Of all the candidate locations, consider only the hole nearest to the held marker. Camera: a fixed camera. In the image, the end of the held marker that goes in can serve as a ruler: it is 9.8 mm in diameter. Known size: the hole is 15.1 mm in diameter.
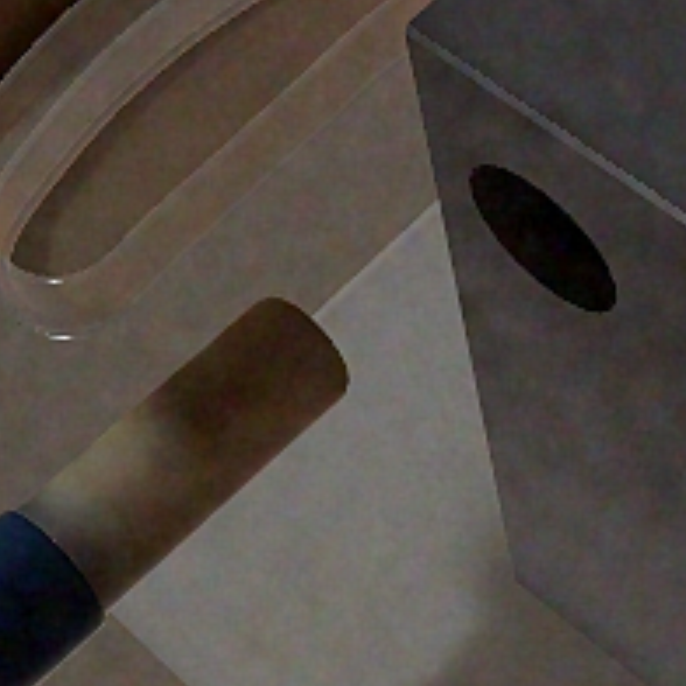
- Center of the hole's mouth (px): (542, 239)
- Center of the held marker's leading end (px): (309, 341)
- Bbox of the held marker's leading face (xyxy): [263, 291, 355, 390]
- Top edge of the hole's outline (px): (472, 168)
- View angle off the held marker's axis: 69.3 degrees
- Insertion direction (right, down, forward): [0.69, -0.65, 0.31]
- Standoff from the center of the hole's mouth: 18.3 mm
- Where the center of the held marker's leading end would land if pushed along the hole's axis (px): (471, 185)
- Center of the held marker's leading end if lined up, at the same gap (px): (379, 399)
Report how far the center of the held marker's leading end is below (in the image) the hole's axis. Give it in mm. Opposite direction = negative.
-6.8
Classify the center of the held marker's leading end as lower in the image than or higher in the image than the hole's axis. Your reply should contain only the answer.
Higher
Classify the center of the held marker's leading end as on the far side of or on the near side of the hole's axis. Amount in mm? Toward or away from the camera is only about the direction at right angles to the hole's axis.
2.7 mm to the far side
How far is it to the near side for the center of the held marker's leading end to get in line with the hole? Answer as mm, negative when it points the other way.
+2.7
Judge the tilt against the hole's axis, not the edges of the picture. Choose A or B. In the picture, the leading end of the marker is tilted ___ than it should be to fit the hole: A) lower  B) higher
A
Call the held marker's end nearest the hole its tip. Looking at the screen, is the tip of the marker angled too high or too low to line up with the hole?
Too low
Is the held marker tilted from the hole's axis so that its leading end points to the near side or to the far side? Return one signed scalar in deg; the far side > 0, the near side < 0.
+4.7
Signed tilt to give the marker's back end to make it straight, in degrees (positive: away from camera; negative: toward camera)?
+4.7°
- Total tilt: 5.2 degrees
